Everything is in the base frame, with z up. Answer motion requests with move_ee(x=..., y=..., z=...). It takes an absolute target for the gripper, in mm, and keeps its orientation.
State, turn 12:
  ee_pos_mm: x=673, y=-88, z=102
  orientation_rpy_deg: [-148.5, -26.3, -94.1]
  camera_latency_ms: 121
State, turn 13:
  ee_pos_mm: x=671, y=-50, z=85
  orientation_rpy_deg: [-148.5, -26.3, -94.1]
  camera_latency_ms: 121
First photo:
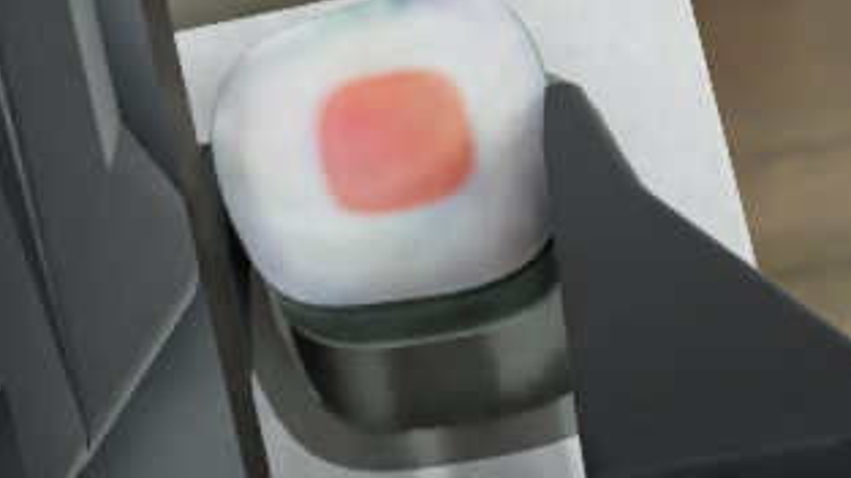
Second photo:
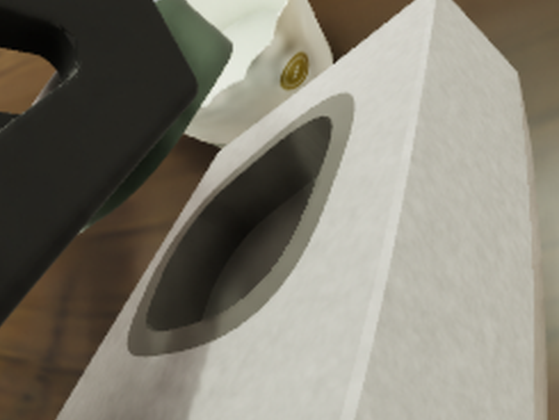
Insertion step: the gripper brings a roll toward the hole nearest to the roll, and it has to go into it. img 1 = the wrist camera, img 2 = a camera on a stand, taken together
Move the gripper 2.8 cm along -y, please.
move_ee(x=671, y=-78, z=85)

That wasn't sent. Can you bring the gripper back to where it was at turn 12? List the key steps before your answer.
Now at x=671, y=-50, z=85
Move by x=2, y=-38, z=17
x: 671 + 2 = 673
y: -50 - 38 = -88
z: 85 + 17 = 102
So: move_ee(x=673, y=-88, z=102)

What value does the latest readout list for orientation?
[-148.5, -26.3, -94.1]
